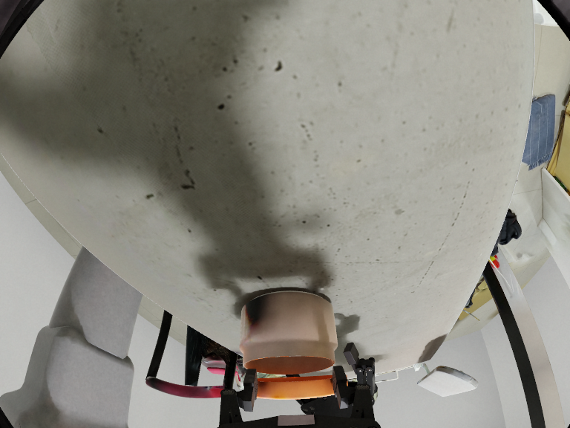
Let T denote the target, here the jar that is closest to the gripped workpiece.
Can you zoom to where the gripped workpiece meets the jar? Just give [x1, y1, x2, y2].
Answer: [190, 238, 380, 428]
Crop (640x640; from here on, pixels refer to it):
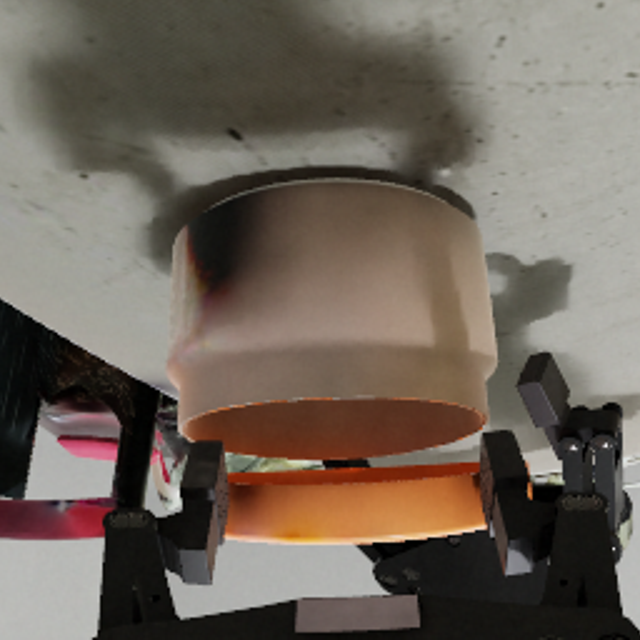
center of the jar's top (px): (333, 433)
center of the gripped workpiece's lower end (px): (356, 474)
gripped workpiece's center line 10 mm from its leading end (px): (358, 510)
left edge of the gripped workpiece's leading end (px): (186, 475)
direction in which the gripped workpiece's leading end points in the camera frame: [-0.03, -0.84, 0.55]
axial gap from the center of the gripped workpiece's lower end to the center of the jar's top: 12 mm
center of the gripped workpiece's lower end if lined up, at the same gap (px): (335, 475)
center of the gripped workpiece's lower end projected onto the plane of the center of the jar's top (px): (355, 432)
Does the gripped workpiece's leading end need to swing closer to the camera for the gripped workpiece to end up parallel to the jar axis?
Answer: no
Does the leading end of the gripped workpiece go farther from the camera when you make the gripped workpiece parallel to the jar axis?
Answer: yes
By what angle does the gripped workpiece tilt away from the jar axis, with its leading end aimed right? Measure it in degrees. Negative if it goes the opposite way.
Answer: 0
